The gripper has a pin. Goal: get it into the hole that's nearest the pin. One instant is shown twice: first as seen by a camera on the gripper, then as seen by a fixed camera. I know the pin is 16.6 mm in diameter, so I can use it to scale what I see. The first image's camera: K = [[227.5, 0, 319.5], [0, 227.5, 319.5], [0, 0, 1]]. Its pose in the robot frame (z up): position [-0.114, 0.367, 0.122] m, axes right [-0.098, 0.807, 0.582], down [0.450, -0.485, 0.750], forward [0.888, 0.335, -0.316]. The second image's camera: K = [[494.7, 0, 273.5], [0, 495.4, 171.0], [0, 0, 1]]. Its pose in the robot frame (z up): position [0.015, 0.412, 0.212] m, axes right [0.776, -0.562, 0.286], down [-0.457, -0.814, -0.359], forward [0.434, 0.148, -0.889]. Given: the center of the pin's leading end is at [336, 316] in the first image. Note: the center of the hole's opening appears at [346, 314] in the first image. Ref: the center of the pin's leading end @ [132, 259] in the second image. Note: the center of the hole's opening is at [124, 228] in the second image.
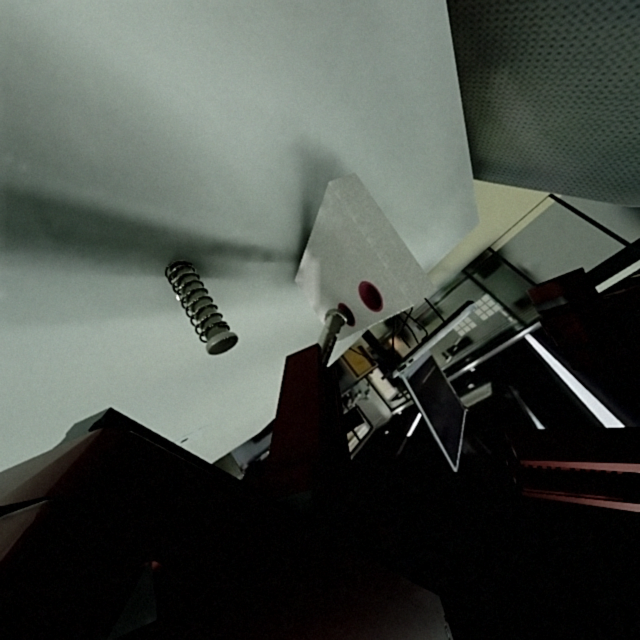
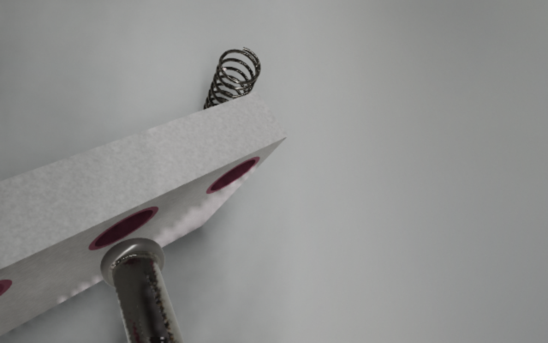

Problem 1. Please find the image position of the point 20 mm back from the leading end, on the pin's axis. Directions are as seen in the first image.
[328, 336]
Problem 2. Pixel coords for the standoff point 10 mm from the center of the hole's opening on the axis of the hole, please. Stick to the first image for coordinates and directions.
[335, 321]
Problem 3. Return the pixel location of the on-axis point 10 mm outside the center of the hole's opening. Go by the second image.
[144, 259]
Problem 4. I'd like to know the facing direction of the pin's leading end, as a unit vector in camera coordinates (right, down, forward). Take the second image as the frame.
[-0.41, -0.58, 0.70]
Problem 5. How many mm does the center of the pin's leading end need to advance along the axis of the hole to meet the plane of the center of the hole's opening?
8.0 mm
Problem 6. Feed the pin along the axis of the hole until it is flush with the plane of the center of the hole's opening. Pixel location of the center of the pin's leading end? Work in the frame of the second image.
[116, 234]
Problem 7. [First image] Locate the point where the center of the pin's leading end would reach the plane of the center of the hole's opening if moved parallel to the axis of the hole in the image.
[345, 311]
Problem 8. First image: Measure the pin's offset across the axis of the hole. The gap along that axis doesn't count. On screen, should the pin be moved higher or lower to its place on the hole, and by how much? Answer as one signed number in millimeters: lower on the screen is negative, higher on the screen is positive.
-2.6 mm
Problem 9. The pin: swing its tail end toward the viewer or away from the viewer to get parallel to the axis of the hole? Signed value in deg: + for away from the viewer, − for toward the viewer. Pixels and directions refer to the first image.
26.5
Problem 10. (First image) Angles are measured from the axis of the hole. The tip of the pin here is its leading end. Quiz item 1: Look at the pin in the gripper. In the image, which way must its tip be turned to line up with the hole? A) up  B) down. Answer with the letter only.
B
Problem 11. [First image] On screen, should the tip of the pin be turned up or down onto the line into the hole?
down
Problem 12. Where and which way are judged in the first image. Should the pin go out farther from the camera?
Yes
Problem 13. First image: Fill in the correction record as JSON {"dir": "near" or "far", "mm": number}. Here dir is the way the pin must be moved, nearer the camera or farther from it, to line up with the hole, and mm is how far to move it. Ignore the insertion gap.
{"dir": "far", "mm": 1.6}
